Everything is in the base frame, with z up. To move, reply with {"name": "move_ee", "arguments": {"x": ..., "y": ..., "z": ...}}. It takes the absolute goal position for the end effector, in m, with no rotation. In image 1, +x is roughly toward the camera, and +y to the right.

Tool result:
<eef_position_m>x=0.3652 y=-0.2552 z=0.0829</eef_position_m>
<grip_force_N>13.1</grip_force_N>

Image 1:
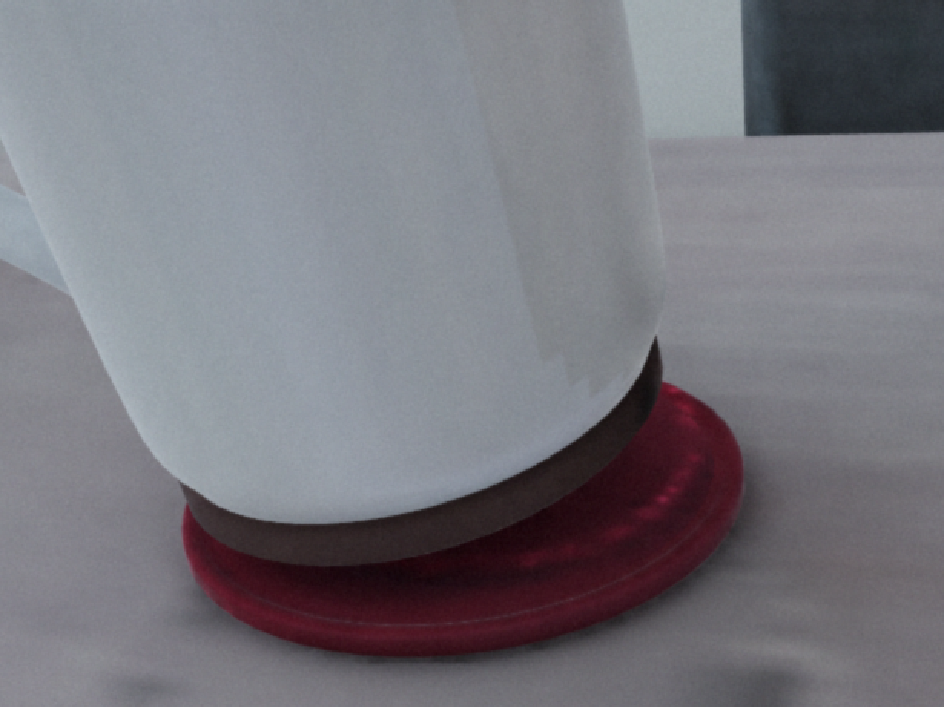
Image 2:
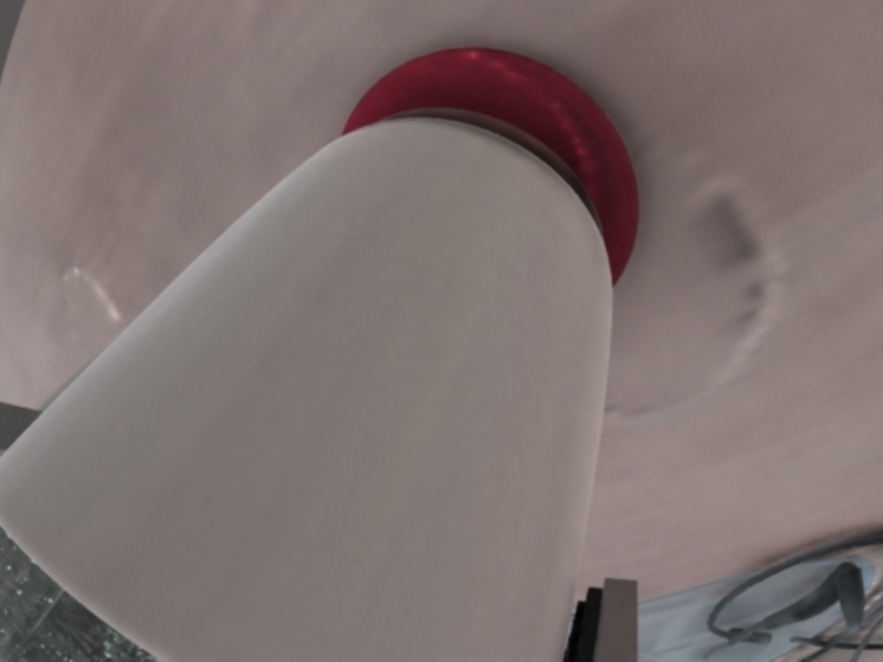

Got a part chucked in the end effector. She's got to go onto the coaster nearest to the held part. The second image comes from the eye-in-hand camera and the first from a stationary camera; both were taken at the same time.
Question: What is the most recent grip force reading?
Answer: 13.1 N
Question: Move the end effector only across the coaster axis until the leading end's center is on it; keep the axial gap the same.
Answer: {"name": "move_ee", "arguments": {"x": 0.3644, "y": -0.2507, "z": 0.0829}}
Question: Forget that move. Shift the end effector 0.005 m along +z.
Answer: {"name": "move_ee", "arguments": {"x": 0.3652, "y": -0.2552, "z": 0.0879}}
